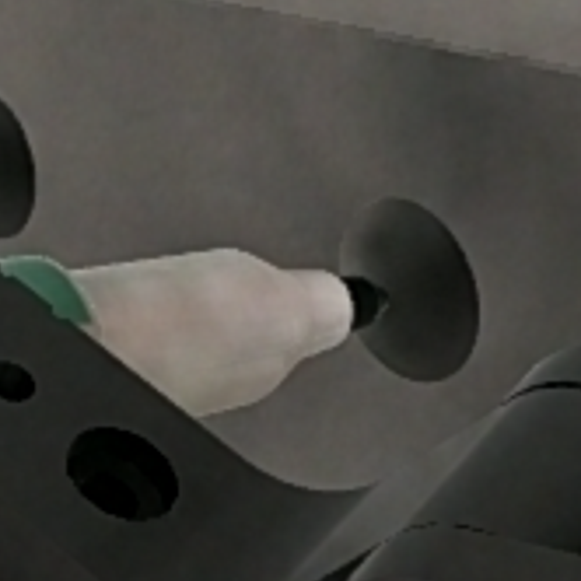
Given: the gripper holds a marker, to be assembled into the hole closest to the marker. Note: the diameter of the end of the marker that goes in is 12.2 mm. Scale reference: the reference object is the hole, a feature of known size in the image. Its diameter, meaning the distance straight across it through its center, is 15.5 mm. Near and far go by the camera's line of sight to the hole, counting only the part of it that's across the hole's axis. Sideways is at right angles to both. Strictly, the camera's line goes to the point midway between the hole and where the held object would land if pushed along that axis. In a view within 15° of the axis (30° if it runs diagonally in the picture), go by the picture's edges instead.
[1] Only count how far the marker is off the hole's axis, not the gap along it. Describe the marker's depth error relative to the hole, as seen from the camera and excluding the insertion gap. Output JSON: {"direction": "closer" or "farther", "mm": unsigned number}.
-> {"direction": "farther", "mm": 2}
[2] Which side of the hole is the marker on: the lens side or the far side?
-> the far side
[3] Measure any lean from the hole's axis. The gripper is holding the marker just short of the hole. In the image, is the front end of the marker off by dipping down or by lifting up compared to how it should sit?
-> down
